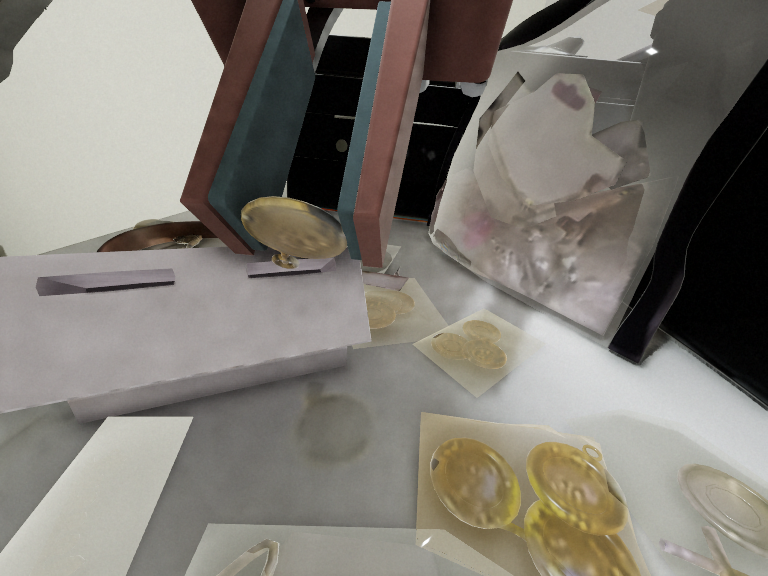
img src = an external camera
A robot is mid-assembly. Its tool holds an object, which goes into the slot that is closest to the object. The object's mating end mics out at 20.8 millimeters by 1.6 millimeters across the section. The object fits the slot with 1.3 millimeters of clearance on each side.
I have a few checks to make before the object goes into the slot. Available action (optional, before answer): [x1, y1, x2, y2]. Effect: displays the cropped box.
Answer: [180, 110, 410, 340]
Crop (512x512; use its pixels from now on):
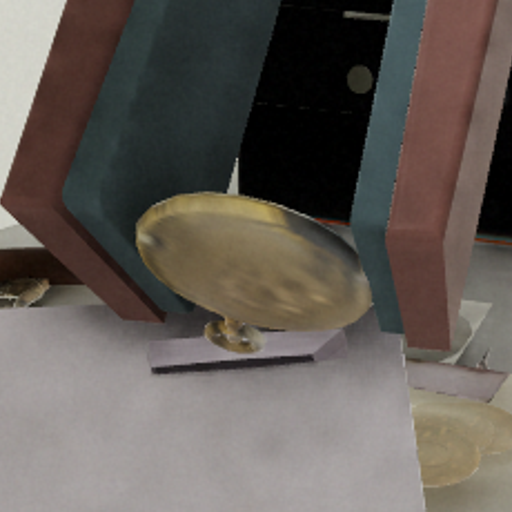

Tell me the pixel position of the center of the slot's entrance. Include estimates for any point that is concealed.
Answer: (253, 350)

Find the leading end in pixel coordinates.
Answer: (232, 347)

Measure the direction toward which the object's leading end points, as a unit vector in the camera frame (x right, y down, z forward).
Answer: [-0.41, 0.26, 0.87]

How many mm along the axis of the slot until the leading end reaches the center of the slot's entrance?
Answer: Unclear when looking along the axis: roughly 0 to 9 mm. A look from the side would settle it.

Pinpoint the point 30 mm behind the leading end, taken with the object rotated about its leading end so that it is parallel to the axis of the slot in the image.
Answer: (269, 276)

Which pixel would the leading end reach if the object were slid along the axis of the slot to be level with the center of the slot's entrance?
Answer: (231, 348)

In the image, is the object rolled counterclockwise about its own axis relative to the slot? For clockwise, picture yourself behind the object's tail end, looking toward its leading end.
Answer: No

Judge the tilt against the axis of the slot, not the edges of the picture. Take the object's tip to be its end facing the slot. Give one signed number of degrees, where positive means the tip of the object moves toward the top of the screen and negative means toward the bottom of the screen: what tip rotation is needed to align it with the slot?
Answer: 9

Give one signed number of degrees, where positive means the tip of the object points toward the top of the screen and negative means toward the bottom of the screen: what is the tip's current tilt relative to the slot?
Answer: -9

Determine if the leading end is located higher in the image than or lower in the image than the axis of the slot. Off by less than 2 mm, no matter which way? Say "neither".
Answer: neither

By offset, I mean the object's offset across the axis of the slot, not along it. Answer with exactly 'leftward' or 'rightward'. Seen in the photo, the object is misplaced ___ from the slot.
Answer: leftward

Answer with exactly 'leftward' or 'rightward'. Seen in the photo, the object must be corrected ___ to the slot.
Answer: rightward
